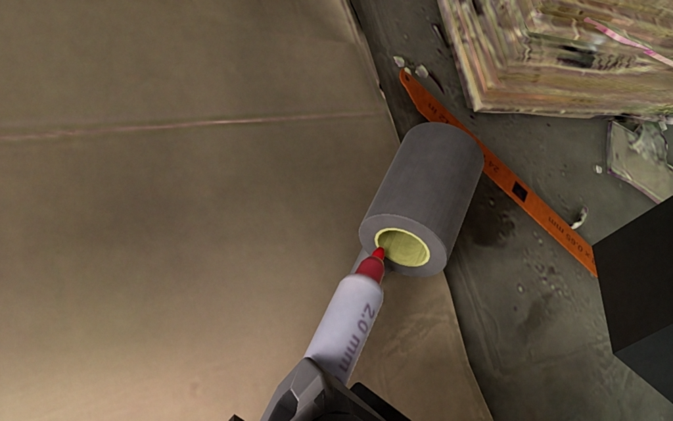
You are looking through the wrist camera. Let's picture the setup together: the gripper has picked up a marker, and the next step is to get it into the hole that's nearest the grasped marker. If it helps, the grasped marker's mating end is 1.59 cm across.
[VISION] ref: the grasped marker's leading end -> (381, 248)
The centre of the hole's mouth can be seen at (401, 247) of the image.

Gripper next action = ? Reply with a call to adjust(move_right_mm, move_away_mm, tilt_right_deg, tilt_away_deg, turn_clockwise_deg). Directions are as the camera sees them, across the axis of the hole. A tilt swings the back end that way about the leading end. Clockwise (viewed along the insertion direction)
adjust(6.5, -3.2, 0, -1, 0)
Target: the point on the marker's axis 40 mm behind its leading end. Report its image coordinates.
(338, 342)
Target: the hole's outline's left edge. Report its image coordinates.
(378, 236)
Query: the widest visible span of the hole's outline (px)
52 px
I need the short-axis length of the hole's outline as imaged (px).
29 px
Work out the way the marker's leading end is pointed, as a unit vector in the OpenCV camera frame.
[0.39, -0.73, 0.56]
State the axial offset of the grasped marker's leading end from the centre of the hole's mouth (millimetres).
2 mm
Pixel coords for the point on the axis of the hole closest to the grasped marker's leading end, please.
(400, 251)
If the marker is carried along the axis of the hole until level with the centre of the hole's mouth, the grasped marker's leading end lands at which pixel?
(383, 244)
